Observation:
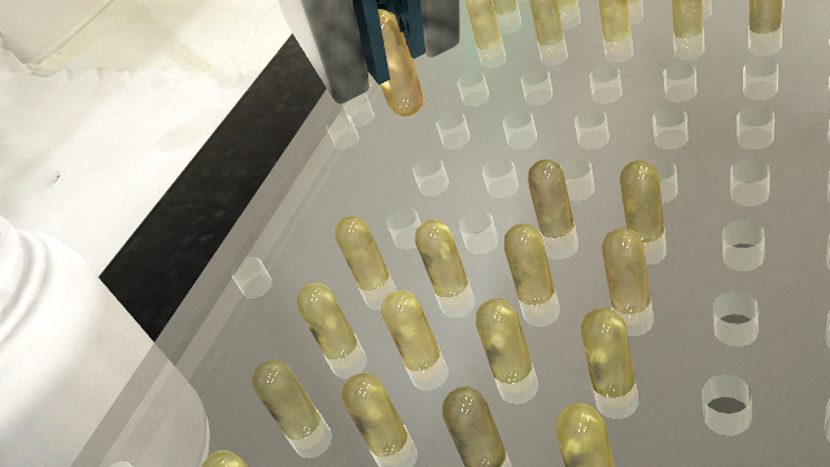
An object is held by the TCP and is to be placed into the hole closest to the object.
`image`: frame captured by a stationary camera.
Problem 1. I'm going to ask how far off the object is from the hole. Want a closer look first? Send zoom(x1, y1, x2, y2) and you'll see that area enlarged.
zoom(240, 0, 600, 360)
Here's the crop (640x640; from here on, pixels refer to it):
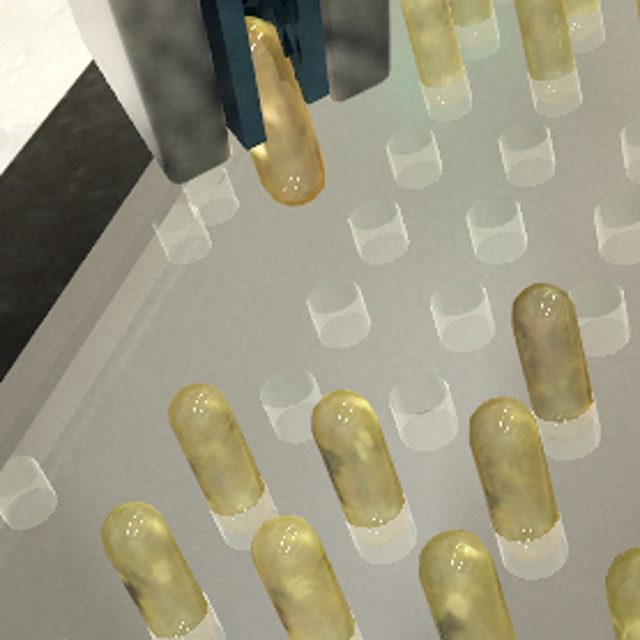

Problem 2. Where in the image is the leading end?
x=302, y=198

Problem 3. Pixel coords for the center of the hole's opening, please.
x=418, y=393

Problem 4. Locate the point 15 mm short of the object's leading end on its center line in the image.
x=255, y=67

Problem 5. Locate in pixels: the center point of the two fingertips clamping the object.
x=233, y=54

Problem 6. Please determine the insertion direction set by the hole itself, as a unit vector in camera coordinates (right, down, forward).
[0.28, 0.70, 0.65]

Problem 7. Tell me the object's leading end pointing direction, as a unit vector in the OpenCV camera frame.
[0.26, 0.64, 0.72]

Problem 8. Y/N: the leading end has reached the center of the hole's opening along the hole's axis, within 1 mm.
no

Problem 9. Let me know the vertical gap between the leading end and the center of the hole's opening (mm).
26.3 mm

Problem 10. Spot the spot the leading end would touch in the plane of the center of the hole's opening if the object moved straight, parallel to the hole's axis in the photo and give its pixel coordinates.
x=371, y=398

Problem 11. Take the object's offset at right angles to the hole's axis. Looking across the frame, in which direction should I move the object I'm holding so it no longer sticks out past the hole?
To the right.

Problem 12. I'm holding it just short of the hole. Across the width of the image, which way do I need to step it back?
To the right.

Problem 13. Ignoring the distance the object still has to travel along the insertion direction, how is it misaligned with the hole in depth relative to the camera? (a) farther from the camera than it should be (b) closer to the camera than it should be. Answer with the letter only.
a

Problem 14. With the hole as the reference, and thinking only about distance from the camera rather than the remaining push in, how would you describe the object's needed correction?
Closer to the camera

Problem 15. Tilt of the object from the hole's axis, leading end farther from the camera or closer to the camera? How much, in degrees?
farther, 5°
